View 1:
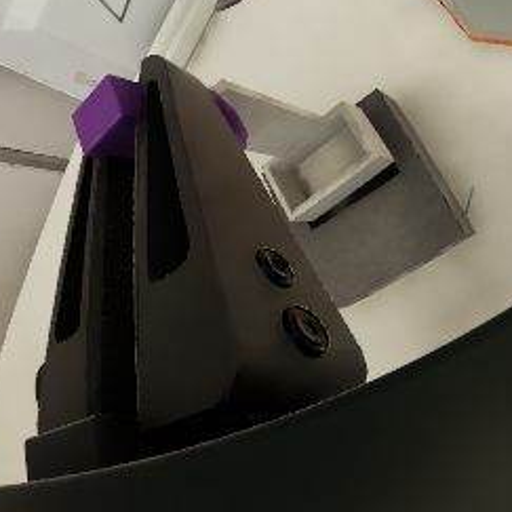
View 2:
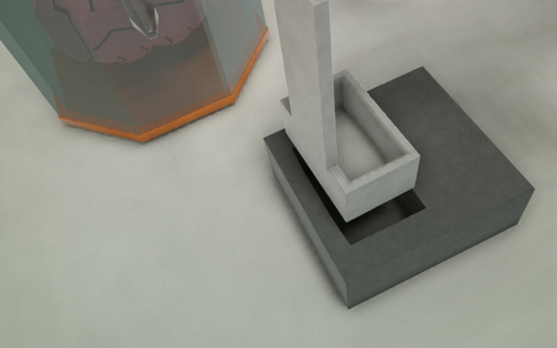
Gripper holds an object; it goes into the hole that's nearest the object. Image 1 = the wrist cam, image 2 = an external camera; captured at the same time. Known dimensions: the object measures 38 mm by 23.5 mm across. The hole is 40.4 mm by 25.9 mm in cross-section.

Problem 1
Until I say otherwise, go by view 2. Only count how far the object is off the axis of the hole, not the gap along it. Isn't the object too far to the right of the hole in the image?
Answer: No

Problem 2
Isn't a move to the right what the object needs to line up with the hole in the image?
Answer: Yes

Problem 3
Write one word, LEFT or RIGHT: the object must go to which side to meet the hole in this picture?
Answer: RIGHT

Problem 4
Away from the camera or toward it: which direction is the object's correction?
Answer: Toward the camera.

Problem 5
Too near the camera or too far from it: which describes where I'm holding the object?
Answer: Too far from it.

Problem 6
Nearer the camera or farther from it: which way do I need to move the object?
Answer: Nearer the camera.

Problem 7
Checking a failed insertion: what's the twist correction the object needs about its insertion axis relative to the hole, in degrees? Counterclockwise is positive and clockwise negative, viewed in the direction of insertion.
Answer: -2.3°

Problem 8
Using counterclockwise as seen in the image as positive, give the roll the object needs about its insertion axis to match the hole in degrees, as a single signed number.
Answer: -2.3
